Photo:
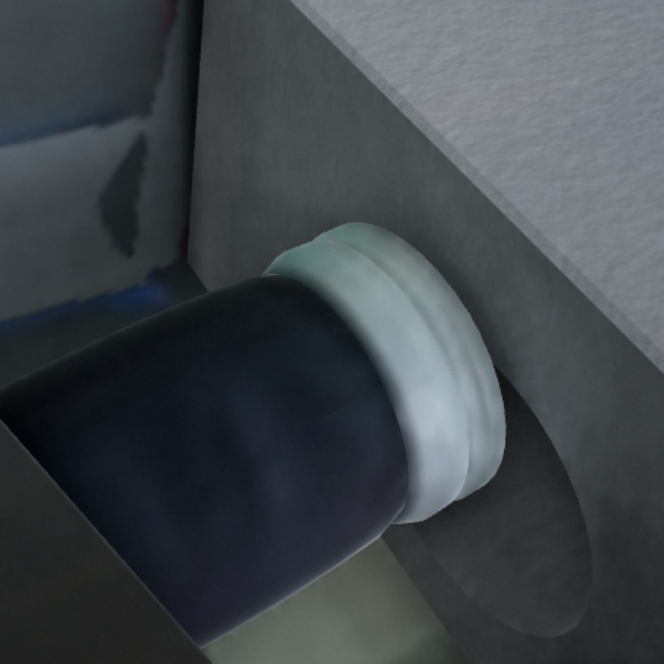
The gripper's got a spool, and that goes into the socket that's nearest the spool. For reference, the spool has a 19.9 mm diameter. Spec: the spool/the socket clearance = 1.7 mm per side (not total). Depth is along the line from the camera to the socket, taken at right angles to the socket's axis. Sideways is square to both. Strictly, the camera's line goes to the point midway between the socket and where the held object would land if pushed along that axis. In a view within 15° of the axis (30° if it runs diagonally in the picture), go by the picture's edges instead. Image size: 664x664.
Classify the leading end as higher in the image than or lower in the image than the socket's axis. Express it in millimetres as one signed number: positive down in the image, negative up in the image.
-9.1
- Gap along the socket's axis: 1.4 mm
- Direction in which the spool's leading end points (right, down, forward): [0.84, -0.34, 0.42]

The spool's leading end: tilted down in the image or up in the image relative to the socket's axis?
Up

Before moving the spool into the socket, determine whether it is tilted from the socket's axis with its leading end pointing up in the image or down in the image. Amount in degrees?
Up, 3°

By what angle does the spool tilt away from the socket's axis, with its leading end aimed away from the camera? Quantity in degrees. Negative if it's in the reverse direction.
1
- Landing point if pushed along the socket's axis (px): (422, 346)
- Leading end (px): (406, 353)
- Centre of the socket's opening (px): (465, 476)
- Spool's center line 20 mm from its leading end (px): (156, 484)
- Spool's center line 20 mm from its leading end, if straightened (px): (148, 472)
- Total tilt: 3°
